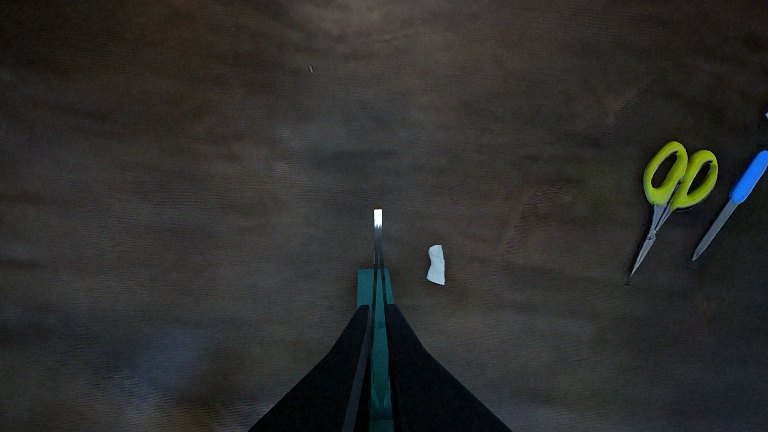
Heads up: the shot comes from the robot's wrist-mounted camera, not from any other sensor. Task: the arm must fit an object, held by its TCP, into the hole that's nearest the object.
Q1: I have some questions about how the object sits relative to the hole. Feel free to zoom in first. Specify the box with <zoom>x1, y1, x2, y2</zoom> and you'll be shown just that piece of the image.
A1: <zoom>310, 292, 450, 432</zoom>
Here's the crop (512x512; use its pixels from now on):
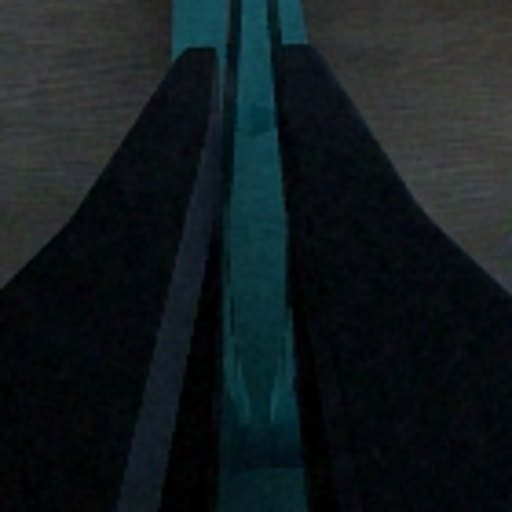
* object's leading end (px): (260,412)
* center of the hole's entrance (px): (276,433)
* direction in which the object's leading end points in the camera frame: [0.01, 0.91, 0.42]
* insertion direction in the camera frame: [0.00, 0.95, 0.31]
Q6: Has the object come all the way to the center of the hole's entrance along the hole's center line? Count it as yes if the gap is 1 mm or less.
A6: no
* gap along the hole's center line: 7 mm
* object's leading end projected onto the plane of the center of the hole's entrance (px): (261,467)
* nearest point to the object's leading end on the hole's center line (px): (276,380)
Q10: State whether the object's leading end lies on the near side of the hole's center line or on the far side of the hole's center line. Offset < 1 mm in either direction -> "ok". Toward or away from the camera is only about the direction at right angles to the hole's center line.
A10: near side
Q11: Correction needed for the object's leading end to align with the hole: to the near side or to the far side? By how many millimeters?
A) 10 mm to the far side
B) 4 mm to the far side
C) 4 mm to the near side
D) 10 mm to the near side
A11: B
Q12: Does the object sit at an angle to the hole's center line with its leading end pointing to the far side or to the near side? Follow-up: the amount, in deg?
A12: far side, 7 degrees
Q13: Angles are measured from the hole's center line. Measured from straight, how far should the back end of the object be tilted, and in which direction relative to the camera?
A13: 7°, away from the camera
